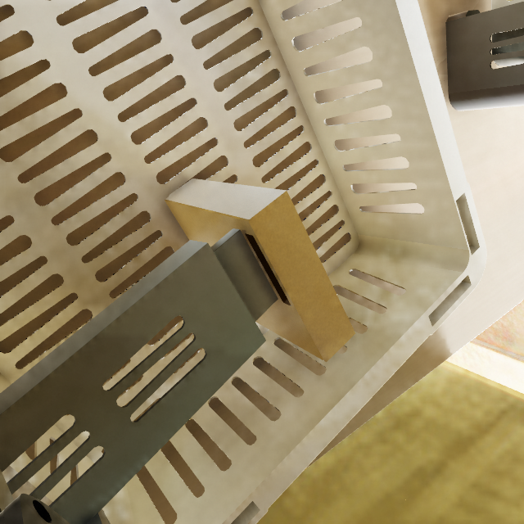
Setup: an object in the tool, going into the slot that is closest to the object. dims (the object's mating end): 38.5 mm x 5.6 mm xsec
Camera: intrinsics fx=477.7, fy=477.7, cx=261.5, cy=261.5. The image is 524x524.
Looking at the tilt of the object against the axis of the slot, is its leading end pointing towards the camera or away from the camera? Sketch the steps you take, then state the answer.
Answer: If it were straight, the object would be seen about 72° from end-on
It's seen about 66° from end-on
Its back end leans 72 - 66 = 6° towards the camera, so its leading end points away from the camera
Answer: away
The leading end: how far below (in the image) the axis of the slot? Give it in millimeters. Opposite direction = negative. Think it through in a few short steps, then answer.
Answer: Leading end at (256, 265), slot at (268, 271)
Gap along the axis ≈ 2.7 mm
Pushed straight in, it lands at (260, 261)
Its miss has a component of 12.5 px up in the image
Scale that way ≈ 2.3 px/mm
Offset = 12.5 / 2.3 = 5.4 mm
Answer: -5.4
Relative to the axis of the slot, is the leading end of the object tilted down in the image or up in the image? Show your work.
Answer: Leading end at (256, 265)
50 mm back along its center line: (169, 344)
If it were straight, that would be at (164, 340)
The difference has a component of 5.9 px down in the image
At about 2.54 px/mm, that's 5.9 / 2.54 = 2.3 mm
Its back end leans asin(2.3 / 50) = 3° that way, so its leading end points up in the image
Answer: up
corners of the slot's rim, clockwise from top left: (244, 233), (252, 235), (291, 306), (283, 302)
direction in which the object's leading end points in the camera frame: [0.67, -0.61, 0.43]
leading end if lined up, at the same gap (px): (264, 274)
